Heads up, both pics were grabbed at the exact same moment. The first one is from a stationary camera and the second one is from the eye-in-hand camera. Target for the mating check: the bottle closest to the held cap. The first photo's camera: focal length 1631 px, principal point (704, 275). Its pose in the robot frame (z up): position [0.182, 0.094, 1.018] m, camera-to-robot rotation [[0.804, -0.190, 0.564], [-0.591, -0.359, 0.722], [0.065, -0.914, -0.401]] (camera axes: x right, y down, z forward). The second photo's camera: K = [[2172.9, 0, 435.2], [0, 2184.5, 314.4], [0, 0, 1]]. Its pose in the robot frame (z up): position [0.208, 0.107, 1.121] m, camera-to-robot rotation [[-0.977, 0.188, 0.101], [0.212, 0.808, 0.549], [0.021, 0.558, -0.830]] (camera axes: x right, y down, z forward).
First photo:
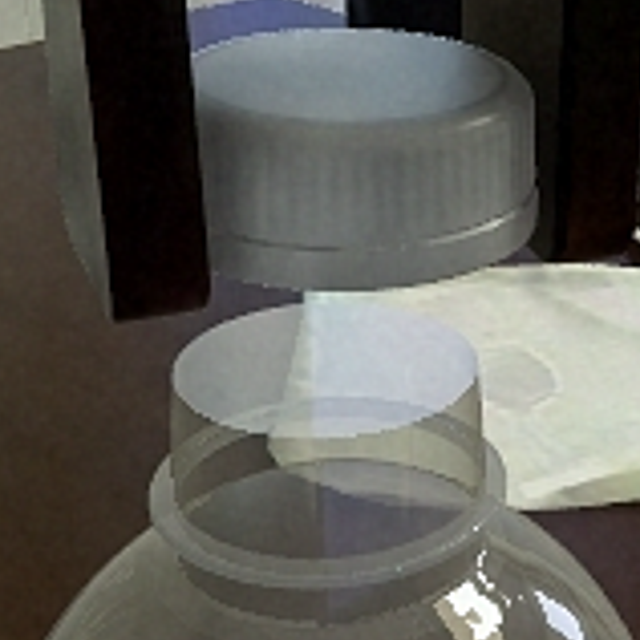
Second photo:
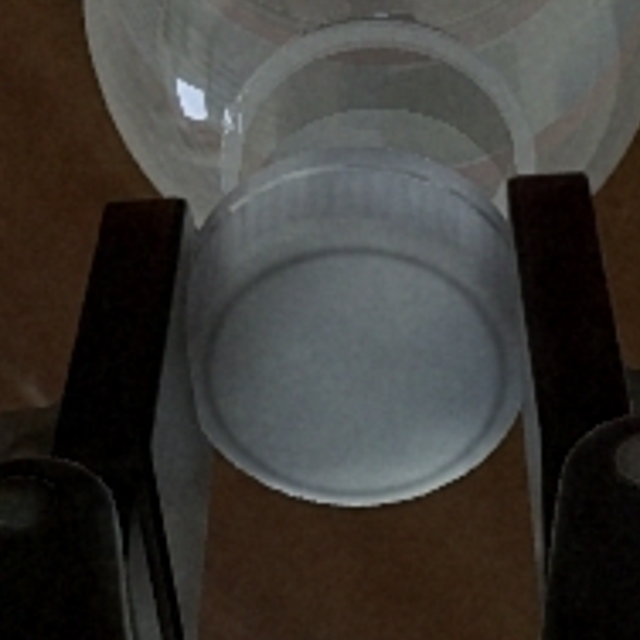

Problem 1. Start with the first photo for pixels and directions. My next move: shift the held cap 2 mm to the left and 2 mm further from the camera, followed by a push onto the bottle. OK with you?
Yes. It's already straight, so go ahead.
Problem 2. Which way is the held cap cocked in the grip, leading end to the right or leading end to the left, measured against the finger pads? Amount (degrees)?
0 deg
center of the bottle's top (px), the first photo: (328, 364)
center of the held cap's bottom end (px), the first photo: (351, 217)
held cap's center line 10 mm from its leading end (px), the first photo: (349, 95)
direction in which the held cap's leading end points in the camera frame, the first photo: [-0.07, 0.91, 0.40]
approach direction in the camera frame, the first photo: [-0.06, 0.91, 0.40]
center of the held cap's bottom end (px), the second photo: (356, 294)
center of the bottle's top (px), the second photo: (378, 229)
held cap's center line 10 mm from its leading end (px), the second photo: (355, 363)
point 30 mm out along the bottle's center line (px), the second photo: (378, 433)
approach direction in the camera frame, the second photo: [-0.02, -0.56, 0.83]
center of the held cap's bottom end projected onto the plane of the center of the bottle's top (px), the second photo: (358, 209)
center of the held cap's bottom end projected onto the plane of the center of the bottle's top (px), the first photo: (355, 372)
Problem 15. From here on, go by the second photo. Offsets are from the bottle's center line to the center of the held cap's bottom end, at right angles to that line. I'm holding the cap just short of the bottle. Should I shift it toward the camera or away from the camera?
I should shift it away from the camera.
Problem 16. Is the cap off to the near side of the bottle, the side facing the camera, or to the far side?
near
